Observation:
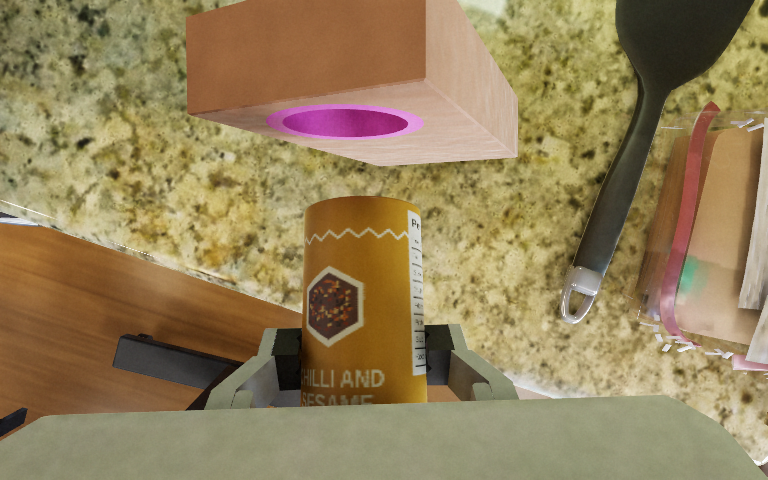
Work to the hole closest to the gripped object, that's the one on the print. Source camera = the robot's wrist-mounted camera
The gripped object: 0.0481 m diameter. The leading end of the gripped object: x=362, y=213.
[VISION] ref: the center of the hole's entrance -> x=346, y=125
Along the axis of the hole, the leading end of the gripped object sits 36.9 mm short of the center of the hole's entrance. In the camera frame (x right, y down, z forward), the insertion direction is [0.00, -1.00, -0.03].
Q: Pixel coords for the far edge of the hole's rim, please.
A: x=347, y=137

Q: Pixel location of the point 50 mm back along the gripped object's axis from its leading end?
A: x=363, y=334

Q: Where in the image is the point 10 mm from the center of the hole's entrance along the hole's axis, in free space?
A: x=346, y=149

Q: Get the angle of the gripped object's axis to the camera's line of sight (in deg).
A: 73.9 degrees

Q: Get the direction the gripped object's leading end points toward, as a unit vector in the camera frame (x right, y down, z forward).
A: [-0.02, -0.98, 0.22]

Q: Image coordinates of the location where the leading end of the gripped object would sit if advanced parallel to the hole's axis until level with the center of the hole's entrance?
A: x=362, y=124

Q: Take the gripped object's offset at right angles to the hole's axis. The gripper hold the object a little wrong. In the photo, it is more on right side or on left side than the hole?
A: Right side

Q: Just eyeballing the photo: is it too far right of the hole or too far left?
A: It's too far right.

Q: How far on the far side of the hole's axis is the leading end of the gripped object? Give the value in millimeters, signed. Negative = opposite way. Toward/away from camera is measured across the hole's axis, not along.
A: -0.8

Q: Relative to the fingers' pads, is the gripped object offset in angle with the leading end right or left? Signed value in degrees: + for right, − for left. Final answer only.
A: 0.5

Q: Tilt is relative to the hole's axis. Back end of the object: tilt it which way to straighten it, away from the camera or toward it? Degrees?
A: Away from the camera, 14.6°

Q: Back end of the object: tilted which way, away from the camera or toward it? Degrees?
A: Toward the camera, 14.6°
